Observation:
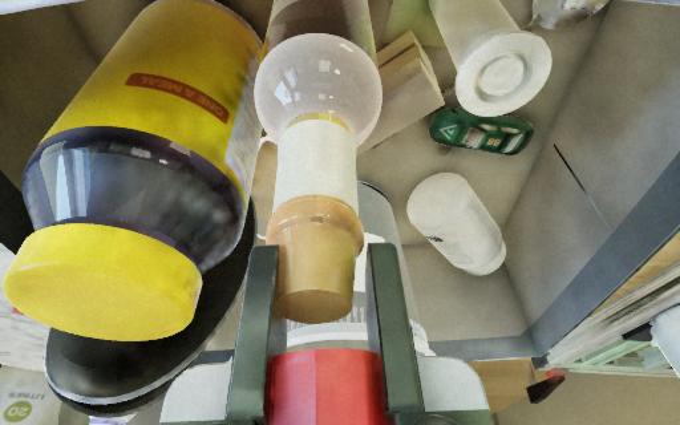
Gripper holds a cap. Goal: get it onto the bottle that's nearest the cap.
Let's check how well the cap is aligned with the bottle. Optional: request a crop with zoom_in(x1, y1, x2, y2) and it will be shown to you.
zoom_in(270, 235, 460, 425)
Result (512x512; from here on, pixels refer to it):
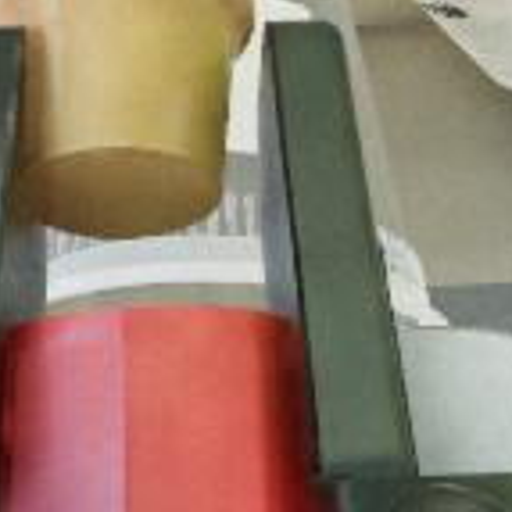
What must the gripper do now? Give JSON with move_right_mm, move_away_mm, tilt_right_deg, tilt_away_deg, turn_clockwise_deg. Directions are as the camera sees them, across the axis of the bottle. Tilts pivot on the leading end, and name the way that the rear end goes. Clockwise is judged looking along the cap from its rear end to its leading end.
{"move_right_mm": -2.9, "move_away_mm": -0.3, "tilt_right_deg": -1, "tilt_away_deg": -9, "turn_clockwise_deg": 0}
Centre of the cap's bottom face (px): (152, 333)
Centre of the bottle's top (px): (119, 198)
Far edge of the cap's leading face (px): (149, 357)
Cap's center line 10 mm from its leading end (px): (154, 474)
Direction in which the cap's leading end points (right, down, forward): [-0.03, -0.86, 0.51]
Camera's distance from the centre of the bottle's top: 9.1 cm
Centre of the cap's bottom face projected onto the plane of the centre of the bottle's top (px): (152, 199)
